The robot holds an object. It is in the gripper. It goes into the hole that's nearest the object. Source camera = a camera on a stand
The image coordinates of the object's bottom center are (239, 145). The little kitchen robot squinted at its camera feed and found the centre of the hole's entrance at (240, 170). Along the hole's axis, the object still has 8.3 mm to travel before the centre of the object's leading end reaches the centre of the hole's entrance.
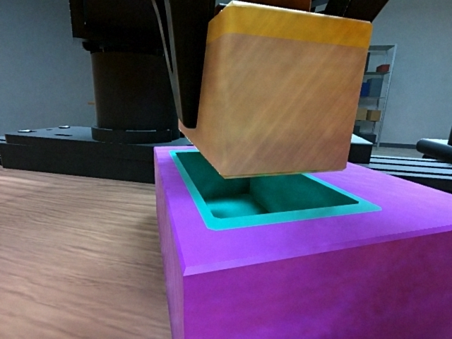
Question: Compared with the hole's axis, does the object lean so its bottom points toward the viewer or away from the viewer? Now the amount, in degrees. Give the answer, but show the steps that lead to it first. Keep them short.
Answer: Bottom at (239, 145)
30 mm back along its center line: (245, 45)
If it were straight, that would be at (243, 46)
The difference has a component of 0.9 px toward the viewer
At about 0.7 px/mm, that's 0.9 / 0.7 = 1.3 mm
Its rear end leans asin(1.3 / 30) = 2° that way, so its bottom points away from the viewer
So: Away, 2°
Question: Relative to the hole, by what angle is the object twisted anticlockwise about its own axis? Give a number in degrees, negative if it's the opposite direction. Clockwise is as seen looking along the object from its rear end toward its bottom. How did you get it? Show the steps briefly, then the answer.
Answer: Across its bottom, its midline runs from (192, 146) to (281, 144)
Matched to the hole, that would run from (192, 146) to (282, 144)
So it's rolled about 0°
So: 0
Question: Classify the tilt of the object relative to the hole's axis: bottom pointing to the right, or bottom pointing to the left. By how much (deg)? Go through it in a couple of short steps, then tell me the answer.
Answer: Bottom at (239, 145)
30 mm back along its center line: (245, 45)
If it were straight, that would be at (243, 46)
The difference has a component of 1.4 px to the right
At about 3.37 px/mm, that's 1.4 / 3.37 = 0.4 mm
Its rear end leans asin(0.4 / 30) = 1° that way, so its bottom points to the left
So: Left, 1°
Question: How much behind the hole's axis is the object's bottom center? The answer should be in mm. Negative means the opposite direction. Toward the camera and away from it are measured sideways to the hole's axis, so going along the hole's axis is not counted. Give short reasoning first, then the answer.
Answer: Bottom at (239, 145), hole at (240, 170)
Gap along the axis ≈ 8.3 mm
Pushed straight in, it lands at (238, 169)
Its miss has a component of 0.3 px away from the viewer
Scale that way ≈ 0.76 px/mm
Offset = 0.3 / 0.76 = 0.4 mm
So: 0.4
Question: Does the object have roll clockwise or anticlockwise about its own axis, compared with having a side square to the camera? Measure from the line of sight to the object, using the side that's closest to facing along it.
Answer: Anticlockwise
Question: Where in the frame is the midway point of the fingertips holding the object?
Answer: (238, 127)
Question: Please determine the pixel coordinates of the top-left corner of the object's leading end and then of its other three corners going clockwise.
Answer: (178, 130), (247, 130), (348, 172), (221, 180)
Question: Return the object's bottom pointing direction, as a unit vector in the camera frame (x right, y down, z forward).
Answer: [-0.04, 0.95, 0.30]
